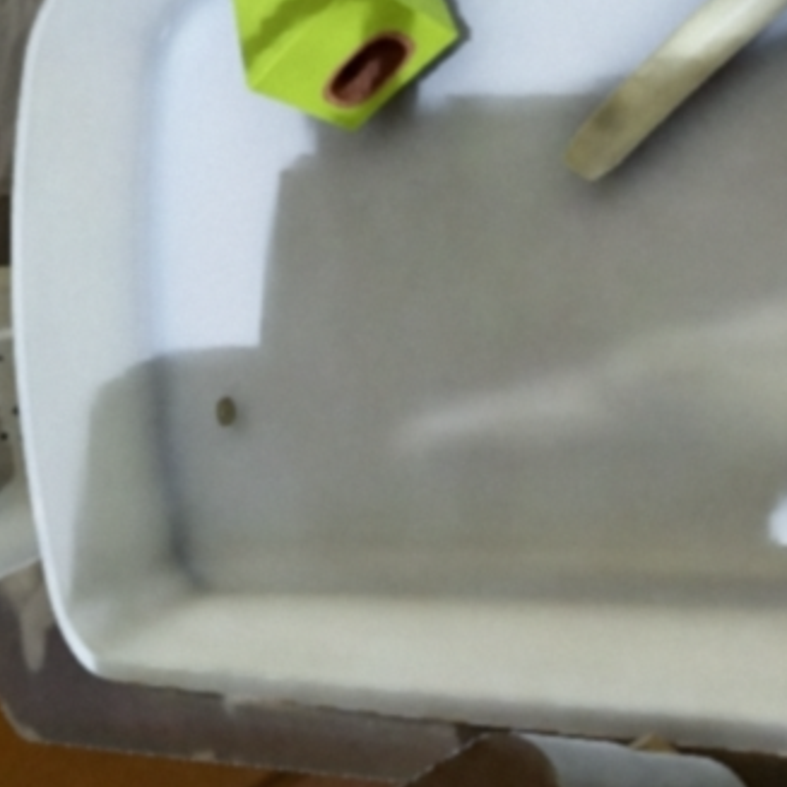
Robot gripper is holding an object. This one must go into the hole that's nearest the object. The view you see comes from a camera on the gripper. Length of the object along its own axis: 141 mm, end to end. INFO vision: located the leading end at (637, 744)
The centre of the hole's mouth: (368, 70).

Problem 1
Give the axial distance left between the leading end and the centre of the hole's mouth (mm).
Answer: 124.5 mm
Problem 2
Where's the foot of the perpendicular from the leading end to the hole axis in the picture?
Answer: (637, 743)
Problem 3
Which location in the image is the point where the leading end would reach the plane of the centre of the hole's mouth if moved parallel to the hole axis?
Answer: (372, 83)
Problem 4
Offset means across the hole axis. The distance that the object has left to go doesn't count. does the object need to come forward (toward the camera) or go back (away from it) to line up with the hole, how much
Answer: forward, 3.6 mm
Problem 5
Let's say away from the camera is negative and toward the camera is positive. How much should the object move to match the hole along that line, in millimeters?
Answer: +3.6 mm
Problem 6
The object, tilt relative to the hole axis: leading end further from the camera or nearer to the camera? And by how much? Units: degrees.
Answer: Nearer, 15°
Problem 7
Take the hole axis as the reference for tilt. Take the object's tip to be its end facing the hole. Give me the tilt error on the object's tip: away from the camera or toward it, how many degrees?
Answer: Toward the camera, 15°
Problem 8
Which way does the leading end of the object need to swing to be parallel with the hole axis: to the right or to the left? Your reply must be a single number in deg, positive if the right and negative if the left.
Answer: +10
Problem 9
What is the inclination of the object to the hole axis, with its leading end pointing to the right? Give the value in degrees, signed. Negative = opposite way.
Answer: -10
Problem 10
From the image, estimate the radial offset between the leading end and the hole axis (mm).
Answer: 3.6 mm
